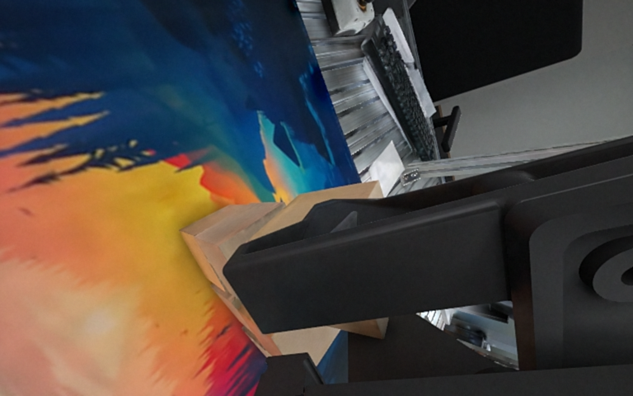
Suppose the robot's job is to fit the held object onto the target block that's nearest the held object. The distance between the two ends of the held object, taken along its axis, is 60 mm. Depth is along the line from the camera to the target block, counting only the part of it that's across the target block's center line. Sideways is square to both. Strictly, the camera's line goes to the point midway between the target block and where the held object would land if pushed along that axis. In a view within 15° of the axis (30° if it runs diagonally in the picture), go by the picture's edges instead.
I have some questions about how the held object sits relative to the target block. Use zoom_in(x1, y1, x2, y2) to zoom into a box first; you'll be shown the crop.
zoom_in(150, 90, 400, 340)
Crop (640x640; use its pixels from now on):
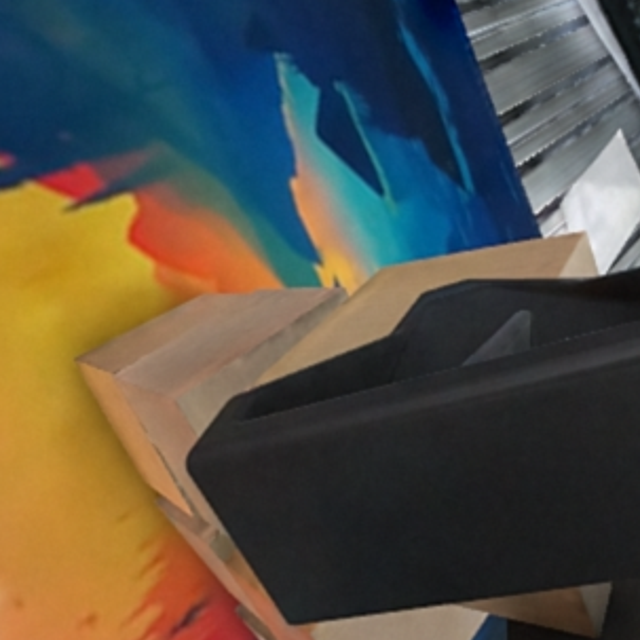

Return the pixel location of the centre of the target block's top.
(316, 425)

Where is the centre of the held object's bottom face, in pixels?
(370, 412)

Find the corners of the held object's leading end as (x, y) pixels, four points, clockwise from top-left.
(244, 390), (382, 266), (452, 426), (355, 583)

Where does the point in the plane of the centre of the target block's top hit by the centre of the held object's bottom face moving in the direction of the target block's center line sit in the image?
(324, 401)

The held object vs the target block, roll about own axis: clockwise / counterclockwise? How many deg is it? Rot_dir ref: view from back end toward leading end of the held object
Counterclockwise, 0.8°

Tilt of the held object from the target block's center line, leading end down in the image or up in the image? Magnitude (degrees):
Down, 10.2°

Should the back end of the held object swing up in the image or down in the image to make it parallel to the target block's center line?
Down

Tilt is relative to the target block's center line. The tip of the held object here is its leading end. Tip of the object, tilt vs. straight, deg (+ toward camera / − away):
9.8°

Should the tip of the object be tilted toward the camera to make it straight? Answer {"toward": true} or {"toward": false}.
{"toward": false}
